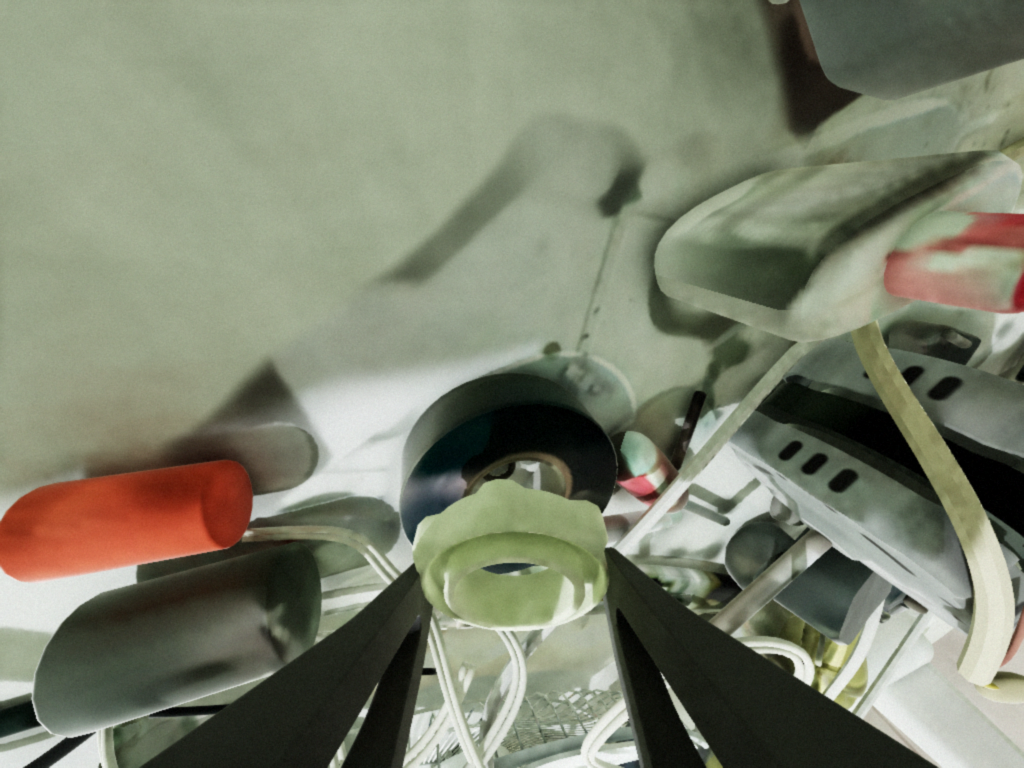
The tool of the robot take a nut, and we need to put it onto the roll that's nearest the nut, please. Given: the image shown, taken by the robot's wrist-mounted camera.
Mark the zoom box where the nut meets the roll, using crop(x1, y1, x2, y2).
crop(240, 228, 780, 768)
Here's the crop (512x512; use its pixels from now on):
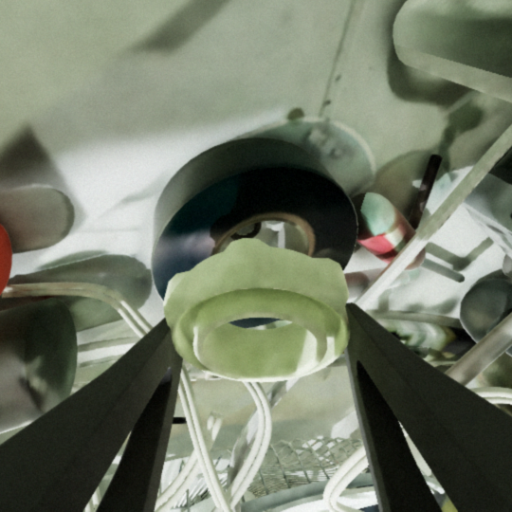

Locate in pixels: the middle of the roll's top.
(262, 258)

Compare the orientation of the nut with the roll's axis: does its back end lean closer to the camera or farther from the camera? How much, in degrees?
2° farther

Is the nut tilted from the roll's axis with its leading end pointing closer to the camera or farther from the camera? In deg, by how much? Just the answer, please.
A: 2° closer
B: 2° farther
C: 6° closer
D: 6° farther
A

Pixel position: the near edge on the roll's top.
(235, 172)

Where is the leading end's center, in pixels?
(260, 300)

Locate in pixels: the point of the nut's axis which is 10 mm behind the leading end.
(260, 334)

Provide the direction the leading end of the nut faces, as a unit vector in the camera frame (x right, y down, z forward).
[0.00, -0.53, 0.85]

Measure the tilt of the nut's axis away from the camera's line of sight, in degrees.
57

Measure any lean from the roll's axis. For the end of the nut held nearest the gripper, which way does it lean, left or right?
left

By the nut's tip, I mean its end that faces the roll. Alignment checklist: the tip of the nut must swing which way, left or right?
left

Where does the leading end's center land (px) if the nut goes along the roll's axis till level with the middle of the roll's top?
(245, 252)

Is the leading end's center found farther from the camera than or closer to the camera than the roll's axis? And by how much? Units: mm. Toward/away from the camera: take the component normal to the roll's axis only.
5.6 mm closer

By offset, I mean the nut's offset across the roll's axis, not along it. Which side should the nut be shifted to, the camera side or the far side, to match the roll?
The far side, 5.6 mm.

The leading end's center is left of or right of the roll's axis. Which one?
Left
